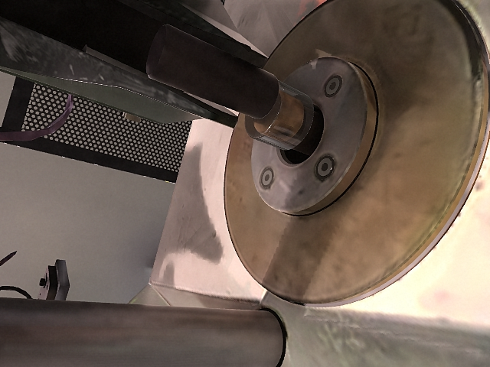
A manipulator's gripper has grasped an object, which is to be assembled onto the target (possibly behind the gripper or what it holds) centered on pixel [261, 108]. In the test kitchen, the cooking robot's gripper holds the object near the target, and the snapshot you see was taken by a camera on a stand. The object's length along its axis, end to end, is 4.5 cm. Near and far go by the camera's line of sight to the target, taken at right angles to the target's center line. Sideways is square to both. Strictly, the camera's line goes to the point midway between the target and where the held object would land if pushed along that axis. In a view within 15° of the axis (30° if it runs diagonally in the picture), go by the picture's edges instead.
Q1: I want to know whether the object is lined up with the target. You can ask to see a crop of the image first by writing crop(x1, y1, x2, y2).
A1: crop(140, 0, 340, 200)
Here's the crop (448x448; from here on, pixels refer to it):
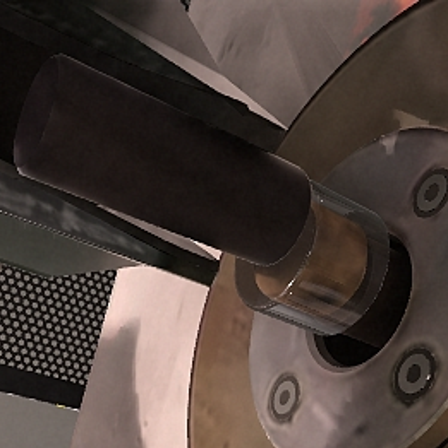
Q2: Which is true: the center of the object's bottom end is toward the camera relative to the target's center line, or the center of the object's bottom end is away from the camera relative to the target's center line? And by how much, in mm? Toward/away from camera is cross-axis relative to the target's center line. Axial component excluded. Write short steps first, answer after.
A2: Leading end at (280, 217), target at (271, 241)
Gap along the axis ≈ 0.6 mm
Pushed straight on, it lands at (282, 218)
Its miss has a component of 0.7 px toward the camera
Scale that way ≈ 2.97 px/mm
Offset = 0.7 / 2.97 = 0.2 mm
So: toward, 0.2 mm
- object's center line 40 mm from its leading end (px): (66, 126)
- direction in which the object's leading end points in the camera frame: [0.82, 0.21, 0.53]
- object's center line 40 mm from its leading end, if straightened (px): (68, 120)
